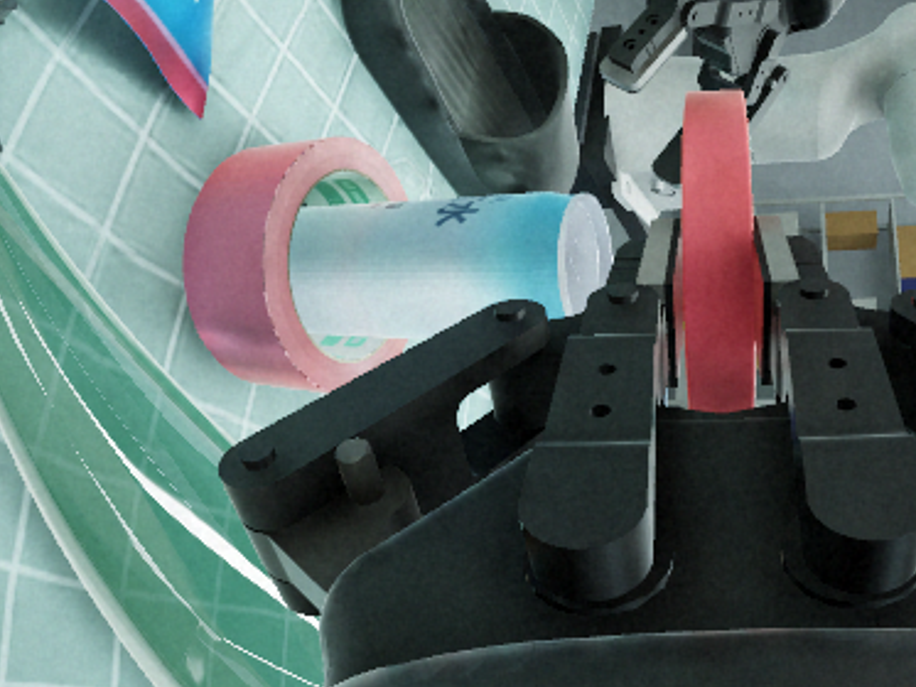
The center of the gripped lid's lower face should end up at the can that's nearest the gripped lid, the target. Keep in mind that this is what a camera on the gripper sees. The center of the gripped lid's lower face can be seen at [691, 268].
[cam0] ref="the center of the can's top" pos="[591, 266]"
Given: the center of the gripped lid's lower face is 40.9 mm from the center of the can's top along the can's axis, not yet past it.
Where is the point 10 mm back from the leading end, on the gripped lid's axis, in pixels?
[728, 267]

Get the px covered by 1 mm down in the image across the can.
3.0

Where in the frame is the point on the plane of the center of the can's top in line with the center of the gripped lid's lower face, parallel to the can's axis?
[553, 272]

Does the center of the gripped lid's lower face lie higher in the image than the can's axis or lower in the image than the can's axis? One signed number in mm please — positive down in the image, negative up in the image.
1

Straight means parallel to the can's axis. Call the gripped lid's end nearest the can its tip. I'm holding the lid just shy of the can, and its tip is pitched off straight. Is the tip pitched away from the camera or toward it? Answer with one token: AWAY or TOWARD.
TOWARD

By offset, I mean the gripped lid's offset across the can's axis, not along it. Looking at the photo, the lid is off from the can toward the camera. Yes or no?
Yes

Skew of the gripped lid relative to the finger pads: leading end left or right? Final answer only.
Left

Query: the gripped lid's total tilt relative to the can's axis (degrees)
9
